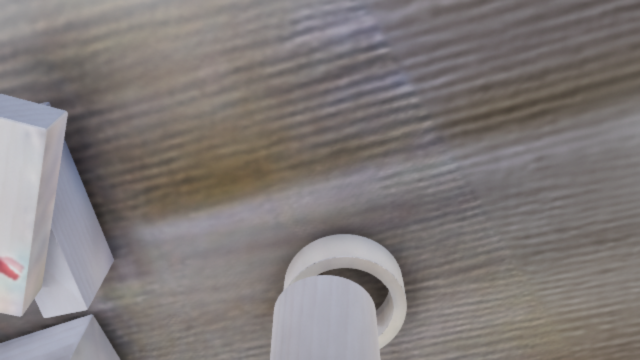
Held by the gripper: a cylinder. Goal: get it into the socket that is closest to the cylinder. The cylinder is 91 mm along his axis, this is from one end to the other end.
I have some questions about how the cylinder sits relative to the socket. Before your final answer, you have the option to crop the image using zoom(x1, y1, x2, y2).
zoom(190, 70, 480, 360)
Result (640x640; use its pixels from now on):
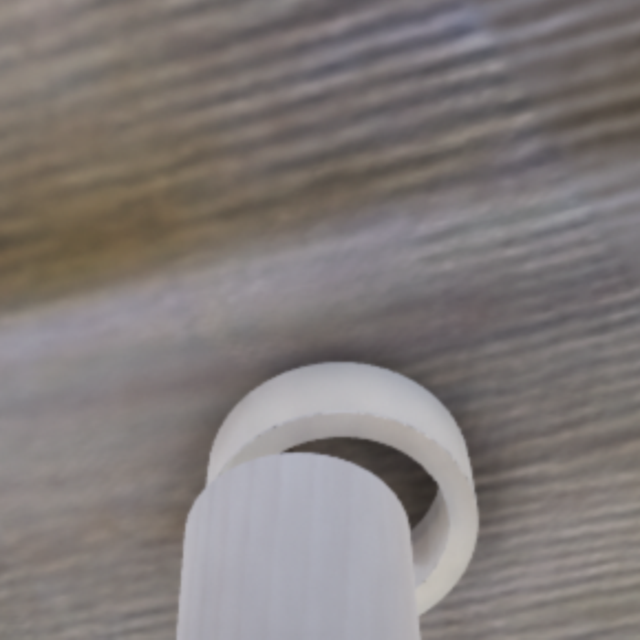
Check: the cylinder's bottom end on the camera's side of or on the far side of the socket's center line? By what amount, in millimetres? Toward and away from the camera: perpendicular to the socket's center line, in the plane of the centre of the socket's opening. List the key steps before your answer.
Leading end at (297, 538), socket at (340, 528)
Gap along the axis ≈ 21.8 mm
Pushed straight in, it lands at (297, 450)
Its miss has a component of 79.3 px towards the camera
Scale that way ≈ 5.58 px/mm
Offset = 79.3 / 5.58 = 14.2 mm
=> 14.2 mm to the camera's side
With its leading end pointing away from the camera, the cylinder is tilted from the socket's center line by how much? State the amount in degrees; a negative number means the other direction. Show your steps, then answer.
If it were straight, the cylinder would be seen about 36° from end-on
It's seen about 43° from end-on
Its tail end leans 43 - 36 = 7° away from the camera, so its leading end points towards the camera
=> -7
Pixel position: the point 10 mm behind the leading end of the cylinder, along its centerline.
(297, 592)
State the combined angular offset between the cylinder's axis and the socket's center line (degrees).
7
